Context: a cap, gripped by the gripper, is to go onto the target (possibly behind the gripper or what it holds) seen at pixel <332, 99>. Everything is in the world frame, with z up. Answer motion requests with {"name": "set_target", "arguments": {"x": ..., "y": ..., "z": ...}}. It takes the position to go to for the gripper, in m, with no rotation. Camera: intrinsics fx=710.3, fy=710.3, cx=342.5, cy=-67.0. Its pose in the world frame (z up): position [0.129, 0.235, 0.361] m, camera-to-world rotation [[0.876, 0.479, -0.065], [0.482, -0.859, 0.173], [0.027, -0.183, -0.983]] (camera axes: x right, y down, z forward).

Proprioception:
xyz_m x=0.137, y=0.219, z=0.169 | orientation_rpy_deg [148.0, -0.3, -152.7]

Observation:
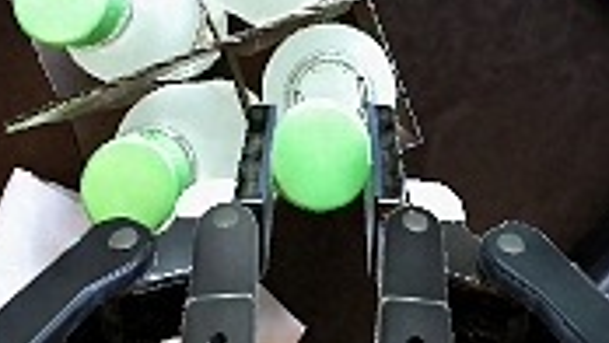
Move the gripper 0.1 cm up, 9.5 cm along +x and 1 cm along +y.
{"name": "set_target", "arguments": {"x": 0.232, "y": 0.229, "z": 0.170}}

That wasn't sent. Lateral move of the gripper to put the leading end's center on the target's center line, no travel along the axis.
{"name": "set_target", "arguments": {"x": 0.134, "y": 0.231, "z": 0.169}}
